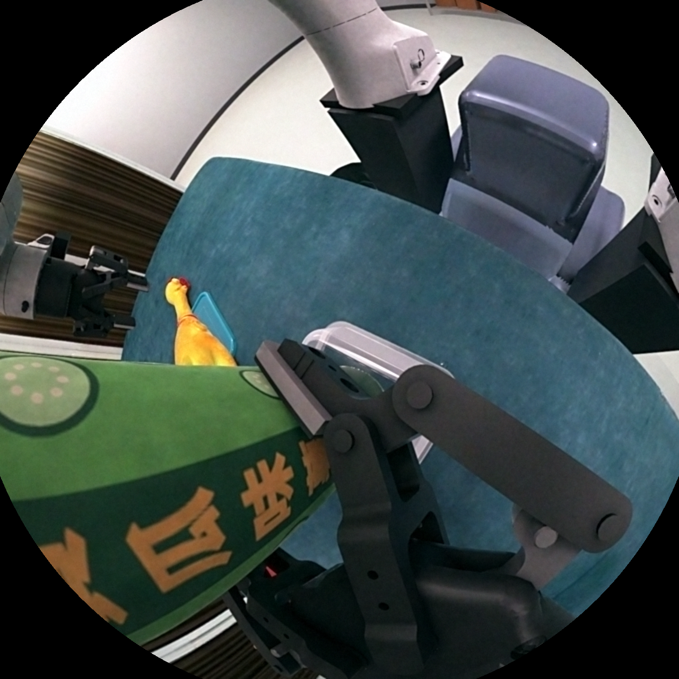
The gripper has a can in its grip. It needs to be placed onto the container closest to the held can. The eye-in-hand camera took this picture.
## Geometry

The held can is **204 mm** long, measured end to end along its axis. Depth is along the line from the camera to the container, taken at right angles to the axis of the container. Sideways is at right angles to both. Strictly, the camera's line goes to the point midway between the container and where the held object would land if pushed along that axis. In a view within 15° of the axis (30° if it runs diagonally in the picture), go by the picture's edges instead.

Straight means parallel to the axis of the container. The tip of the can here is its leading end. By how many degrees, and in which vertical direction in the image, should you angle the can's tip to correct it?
1.7° down

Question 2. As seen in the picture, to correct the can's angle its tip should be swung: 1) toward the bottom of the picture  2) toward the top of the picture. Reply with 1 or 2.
1

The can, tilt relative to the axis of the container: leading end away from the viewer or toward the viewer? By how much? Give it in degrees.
Away, 4.6°

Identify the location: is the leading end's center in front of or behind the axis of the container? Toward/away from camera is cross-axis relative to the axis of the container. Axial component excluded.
In front
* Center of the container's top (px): (343, 409)
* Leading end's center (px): (344, 410)
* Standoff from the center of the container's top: 5.5 mm
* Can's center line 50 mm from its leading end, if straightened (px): (306, 425)
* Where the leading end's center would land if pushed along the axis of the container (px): (347, 409)
